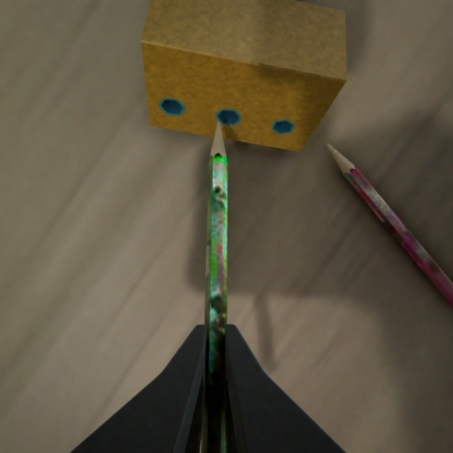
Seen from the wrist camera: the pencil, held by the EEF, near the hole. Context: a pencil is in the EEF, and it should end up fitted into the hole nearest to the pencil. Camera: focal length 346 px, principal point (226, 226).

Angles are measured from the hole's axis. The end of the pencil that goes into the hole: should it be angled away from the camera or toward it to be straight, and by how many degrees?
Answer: Toward the camera, 2.7°

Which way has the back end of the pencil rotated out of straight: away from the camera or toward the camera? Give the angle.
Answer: Toward the camera, 2.7°

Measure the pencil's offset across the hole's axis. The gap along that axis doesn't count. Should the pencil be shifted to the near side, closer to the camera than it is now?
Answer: No

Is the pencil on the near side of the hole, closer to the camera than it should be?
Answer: Yes

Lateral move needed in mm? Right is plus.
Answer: 4.0 mm

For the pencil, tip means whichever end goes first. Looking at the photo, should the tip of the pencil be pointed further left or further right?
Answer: It should be pointed further right.

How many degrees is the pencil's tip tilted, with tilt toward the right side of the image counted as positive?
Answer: -5.3°

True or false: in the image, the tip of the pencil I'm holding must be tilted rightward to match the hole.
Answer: True
